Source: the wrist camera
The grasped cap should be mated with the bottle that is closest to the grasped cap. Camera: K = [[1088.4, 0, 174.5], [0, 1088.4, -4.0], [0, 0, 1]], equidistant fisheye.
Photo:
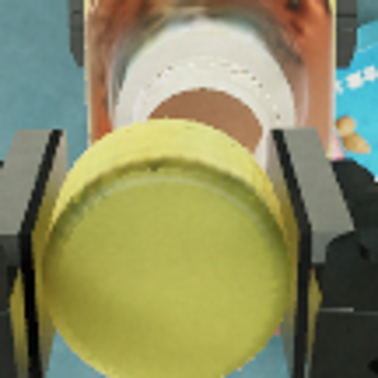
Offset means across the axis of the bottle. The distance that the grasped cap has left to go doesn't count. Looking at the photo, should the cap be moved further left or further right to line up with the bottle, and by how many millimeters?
Further right, 4 mm
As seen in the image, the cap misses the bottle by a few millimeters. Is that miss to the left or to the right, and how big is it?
To the left, 4 mm
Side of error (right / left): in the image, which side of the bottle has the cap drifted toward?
Left
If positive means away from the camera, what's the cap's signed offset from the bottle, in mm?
+1 mm
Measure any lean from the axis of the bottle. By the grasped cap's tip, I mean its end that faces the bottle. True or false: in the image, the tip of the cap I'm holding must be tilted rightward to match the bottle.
True
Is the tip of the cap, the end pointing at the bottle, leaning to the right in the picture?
No
